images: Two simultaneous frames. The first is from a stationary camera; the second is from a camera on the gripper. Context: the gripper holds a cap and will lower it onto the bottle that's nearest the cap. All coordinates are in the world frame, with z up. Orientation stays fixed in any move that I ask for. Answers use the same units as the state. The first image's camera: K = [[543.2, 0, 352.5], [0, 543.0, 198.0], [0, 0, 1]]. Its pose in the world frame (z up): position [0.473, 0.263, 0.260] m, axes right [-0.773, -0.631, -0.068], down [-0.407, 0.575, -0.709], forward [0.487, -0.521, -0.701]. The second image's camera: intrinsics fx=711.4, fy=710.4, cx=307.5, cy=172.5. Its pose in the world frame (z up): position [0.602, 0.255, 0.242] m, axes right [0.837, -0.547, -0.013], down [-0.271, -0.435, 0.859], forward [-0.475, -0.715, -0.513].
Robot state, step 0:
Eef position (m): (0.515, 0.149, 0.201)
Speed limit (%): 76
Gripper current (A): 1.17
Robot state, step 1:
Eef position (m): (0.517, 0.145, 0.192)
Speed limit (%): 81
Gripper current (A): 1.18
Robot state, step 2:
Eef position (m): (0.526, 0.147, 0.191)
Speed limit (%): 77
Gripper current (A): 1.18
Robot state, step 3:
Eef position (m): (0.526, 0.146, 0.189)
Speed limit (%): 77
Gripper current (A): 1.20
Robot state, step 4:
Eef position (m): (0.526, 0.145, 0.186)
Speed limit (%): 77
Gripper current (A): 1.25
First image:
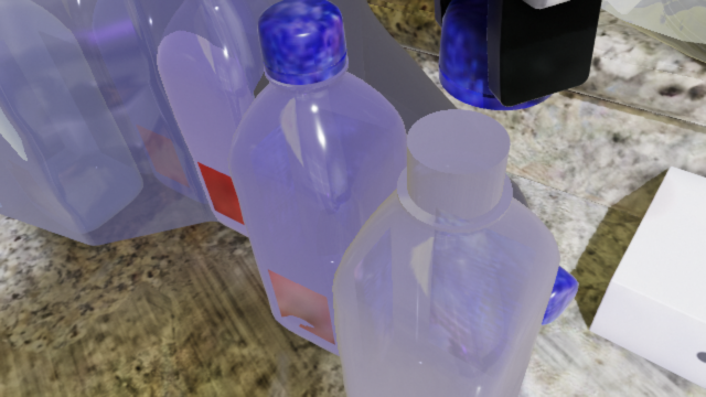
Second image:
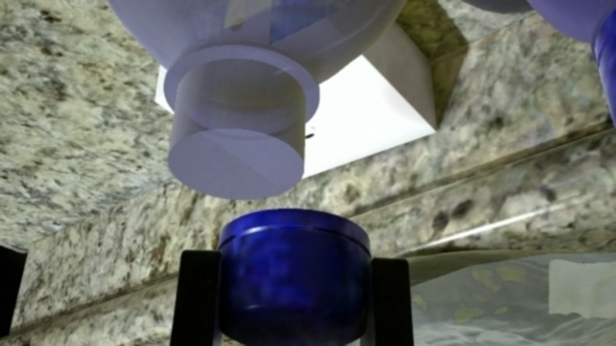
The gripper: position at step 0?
(0.515, 0.149, 0.201)

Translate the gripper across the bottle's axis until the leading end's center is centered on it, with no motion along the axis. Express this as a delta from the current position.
(-0.001, 0.019, 0.000)
